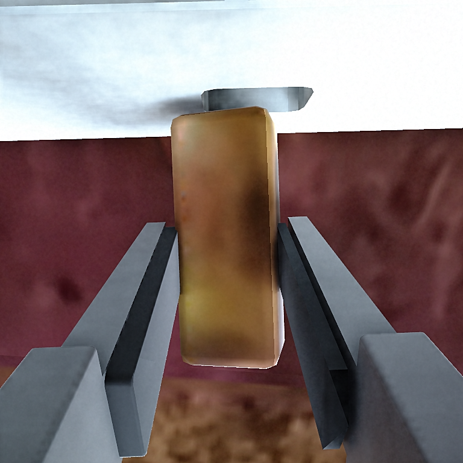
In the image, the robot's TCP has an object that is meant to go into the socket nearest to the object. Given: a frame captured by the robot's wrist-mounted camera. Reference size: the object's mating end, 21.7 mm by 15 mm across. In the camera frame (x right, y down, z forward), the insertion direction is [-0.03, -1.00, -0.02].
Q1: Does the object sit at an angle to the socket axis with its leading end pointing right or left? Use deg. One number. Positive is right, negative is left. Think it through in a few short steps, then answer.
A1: Leading end at [224, 115]
50 mm back along its center line: [234, 342]
If it were straight, that would be at [231, 343]
The difference has a component of 2.9 px right
At about 4.51 px/mm, that's 2.9 / 4.51 = 0.6 mm
Its rear end leans asin(0.6 / 50) = 1° that way, so its leading end points left
Answer: -1
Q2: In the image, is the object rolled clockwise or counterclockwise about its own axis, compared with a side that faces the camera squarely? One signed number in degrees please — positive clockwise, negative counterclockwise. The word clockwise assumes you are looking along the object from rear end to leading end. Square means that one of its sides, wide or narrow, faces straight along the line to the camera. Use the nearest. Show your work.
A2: Across its leading end, its midline runs from [180, 120] to [270, 110]
Square to the camera, that would run from [177, 117] to [270, 113]
So it's rolled about 14° counterclockwise
Answer: -14
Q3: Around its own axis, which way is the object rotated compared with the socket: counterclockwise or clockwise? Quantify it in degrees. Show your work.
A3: Across its leading end, its midline runs from [180, 120] to [270, 110]
Matched to the socket, that would run from [177, 117] to [270, 113]
So it's rolled about 14° counterclockwise
Answer: 14° counterclockwise
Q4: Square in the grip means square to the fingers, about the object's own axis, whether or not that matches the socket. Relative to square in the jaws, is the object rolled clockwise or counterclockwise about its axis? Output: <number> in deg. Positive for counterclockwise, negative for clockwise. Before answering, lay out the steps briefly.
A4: Across its leading end, its midline runs from [180, 120] to [270, 110]
Square in the fingers, that would run from [177, 117] to [270, 113]
So it's rolled about 14° counterclockwise
Answer: 14
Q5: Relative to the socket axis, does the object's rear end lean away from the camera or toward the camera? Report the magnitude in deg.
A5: 1° away
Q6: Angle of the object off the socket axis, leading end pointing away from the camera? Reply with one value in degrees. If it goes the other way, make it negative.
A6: -1
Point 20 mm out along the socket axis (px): [258, 192]
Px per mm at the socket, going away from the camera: 1.5
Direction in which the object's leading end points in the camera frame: [-0.04, -1.00, -0.03]
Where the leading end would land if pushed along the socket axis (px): [223, 101]
